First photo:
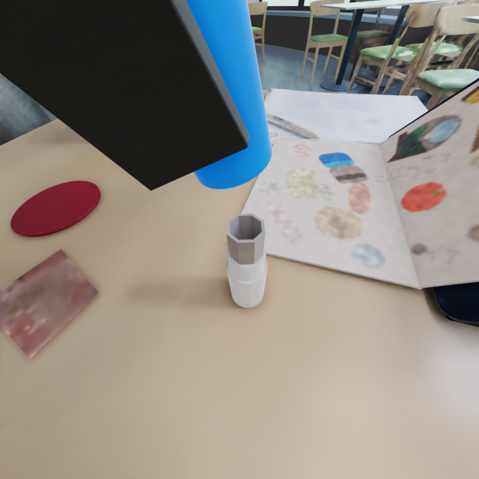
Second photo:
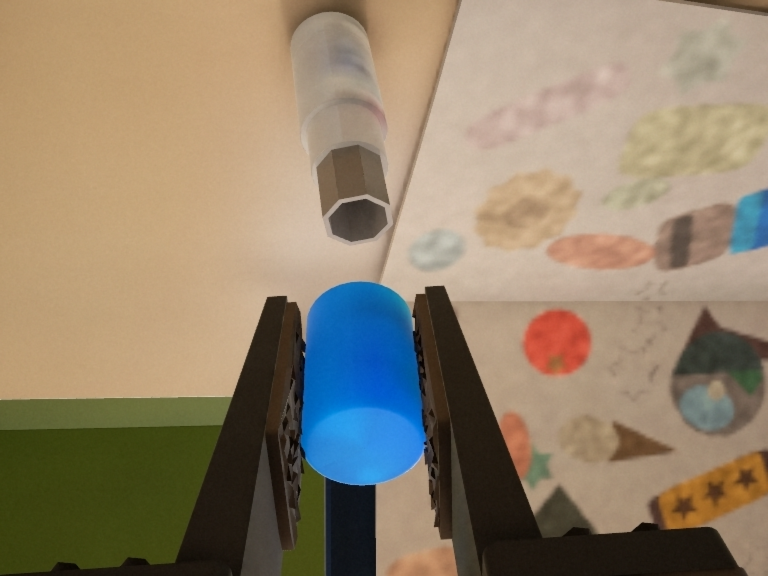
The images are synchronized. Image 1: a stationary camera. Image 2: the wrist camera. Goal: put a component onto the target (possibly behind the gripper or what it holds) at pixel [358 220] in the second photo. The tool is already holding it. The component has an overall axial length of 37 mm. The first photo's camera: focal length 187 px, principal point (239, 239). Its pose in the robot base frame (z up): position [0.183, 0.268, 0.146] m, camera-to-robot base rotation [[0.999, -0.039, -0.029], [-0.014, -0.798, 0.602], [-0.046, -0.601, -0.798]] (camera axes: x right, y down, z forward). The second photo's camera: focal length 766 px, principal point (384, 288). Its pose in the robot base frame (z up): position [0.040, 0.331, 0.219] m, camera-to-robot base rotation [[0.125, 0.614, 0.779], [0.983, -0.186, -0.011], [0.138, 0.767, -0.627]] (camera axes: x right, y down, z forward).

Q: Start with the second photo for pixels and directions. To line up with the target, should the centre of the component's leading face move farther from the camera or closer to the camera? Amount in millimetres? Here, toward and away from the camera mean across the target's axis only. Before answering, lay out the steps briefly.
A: The second photo: leading end at (359, 322), target at (358, 220)
The first photo: leading end at (233, 161), target at (245, 227)
Let g be the gap along the axis, d the offset away from the second photo's camera, and s the offset to the right in the second photo
s ≈ -3.6 mm
In the second photo it looks 22.9 mm out along the axis: 0.72 g + 0.7 d + 0.01 s = 22.9
In the first photo it looks -3.2 mm across the axis (right is positive): 1.0 d + 0.04 s = -3.2
Solving: g = 34.8 mm, d = -3.1 mm
So: Farther, 3.1 mm
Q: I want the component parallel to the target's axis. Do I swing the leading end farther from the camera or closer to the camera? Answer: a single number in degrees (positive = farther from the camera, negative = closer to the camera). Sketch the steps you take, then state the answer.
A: Leading end at (359, 322)
30 mm back along its center line: (363, 419)
If it were straight, that would be at (376, 440)
The difference has a component of 17.8 px closer to the camera
At about 2.43 px/mm, that's 17.8 / 2.43 = 7.3 mm
Its tail end leans asin(7.3 / 30) = 14° that way, so its leading end points farther from the camera
So: -14
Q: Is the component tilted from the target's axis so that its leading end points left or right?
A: Right
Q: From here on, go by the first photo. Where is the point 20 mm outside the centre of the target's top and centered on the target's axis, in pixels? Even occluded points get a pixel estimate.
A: (244, 192)
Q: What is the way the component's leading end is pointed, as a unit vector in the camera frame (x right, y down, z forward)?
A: [0.29, 0.53, 0.80]
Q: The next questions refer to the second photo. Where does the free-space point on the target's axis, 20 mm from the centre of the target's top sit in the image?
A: (368, 279)
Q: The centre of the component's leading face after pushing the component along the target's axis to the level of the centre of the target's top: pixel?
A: (343, 215)
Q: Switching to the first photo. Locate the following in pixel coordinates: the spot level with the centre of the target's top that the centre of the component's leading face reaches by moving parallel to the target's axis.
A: (238, 233)
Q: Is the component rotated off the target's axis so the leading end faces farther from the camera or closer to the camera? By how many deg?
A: Farther, 3°
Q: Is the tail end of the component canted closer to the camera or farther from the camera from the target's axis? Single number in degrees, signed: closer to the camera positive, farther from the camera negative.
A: 3
